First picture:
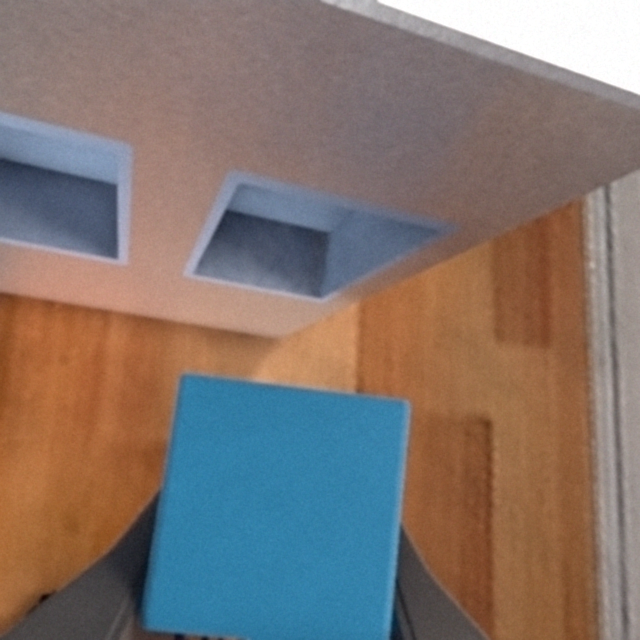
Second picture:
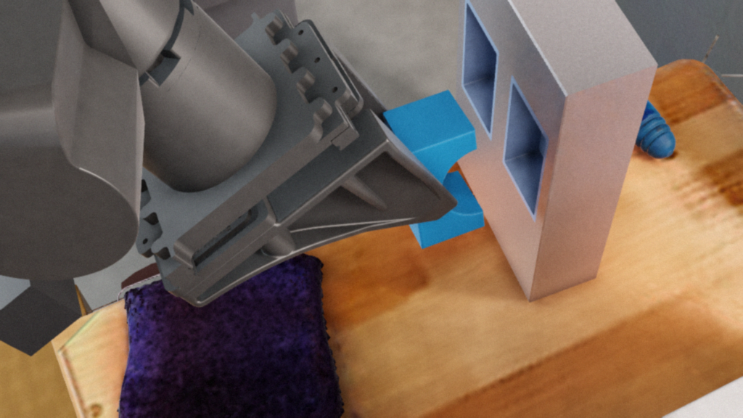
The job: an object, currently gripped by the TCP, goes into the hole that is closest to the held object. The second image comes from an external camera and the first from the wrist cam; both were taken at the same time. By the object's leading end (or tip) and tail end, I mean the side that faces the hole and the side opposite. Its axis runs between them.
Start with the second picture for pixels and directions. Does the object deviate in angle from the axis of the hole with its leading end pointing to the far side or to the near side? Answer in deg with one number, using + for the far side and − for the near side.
0

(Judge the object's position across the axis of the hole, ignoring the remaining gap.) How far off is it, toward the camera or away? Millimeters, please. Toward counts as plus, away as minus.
+10 mm

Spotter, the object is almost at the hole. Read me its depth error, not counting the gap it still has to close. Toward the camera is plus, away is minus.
+10 mm

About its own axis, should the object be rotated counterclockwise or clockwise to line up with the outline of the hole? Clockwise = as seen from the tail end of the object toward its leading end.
Clockwise

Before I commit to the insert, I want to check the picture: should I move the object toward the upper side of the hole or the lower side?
Move it toward the lower side in the picture.

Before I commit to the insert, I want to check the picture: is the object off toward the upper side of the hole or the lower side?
It's off toward the upper side in the picture.

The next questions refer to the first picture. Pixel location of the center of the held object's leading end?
(290, 396)

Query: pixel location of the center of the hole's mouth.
(291, 256)

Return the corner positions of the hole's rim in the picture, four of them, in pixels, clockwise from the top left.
(239, 181), (441, 230), (321, 299), (191, 274)

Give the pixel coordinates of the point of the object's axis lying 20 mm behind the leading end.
(275, 514)

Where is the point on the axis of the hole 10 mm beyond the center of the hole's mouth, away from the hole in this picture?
(285, 304)

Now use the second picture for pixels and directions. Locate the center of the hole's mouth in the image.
(523, 151)

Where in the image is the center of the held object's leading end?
(466, 159)

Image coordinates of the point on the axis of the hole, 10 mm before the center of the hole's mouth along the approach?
(503, 158)

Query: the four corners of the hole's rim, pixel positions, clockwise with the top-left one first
(512, 82), (546, 140), (533, 215), (504, 161)

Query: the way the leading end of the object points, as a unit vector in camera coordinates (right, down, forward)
[0.93, -0.33, 0.14]

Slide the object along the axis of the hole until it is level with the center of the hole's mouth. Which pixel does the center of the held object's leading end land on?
(526, 138)

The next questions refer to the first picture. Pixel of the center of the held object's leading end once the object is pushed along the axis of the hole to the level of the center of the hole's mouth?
(310, 243)
